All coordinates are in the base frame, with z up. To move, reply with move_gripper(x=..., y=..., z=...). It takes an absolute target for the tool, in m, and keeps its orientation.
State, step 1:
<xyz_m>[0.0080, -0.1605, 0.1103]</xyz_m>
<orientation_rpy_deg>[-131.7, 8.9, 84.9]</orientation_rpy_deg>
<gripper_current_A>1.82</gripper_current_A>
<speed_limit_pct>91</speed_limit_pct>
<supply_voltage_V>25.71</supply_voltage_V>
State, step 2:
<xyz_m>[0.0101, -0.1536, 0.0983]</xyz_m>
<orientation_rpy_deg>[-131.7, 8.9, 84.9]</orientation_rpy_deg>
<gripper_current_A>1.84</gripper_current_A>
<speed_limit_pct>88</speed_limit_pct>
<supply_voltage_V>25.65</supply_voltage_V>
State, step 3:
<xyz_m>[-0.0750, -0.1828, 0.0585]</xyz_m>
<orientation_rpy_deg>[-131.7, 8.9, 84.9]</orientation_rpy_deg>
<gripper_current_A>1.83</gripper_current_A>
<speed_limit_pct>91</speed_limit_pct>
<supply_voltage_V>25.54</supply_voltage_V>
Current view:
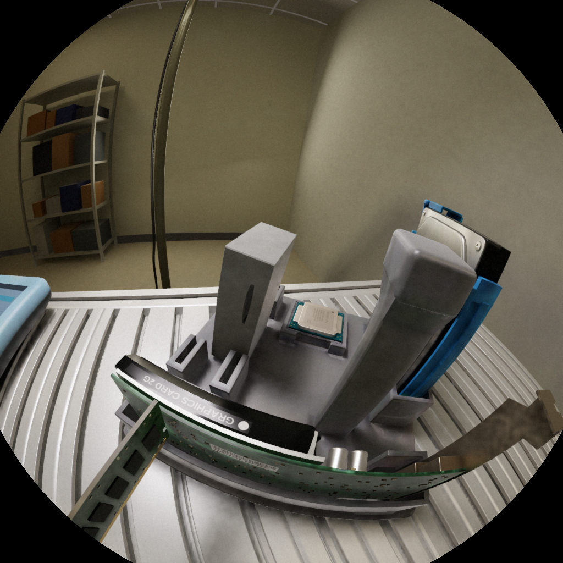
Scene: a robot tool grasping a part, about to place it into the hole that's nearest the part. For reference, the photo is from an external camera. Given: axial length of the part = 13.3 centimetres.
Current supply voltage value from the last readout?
25.54 V
